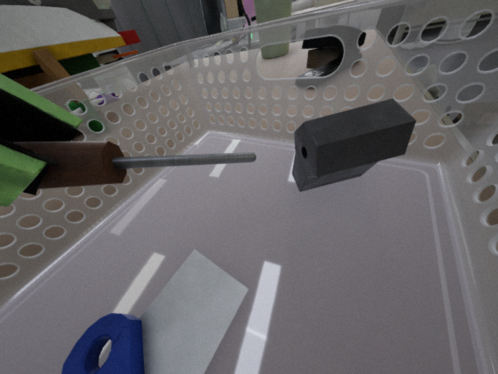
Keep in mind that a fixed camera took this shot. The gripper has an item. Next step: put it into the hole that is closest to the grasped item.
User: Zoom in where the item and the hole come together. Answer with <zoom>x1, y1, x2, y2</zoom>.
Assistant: <zoom>200, 60, 350, 210</zoom>
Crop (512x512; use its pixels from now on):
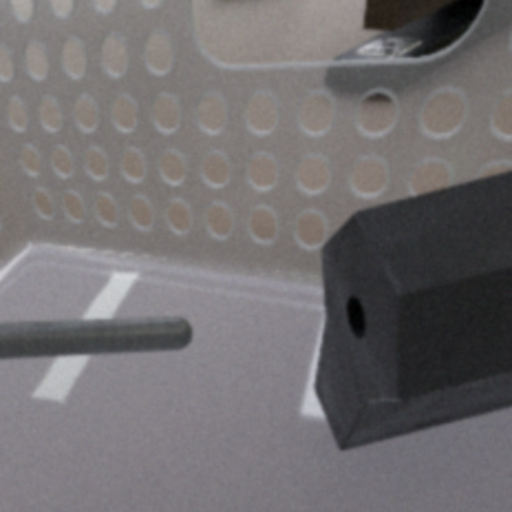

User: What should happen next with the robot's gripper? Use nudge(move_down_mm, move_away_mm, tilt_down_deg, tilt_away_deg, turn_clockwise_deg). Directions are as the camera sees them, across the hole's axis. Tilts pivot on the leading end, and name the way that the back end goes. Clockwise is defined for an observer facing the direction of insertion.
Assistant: nudge(3.8, -5.9, 11, 13, 0)
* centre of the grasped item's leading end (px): (191,333)
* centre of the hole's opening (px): (355,317)
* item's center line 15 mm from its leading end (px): (92,337)
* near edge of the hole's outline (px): (364,315)
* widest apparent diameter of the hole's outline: 43 px
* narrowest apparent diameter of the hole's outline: 16 px
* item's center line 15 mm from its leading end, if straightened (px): (96,358)
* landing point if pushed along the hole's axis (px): (336,295)
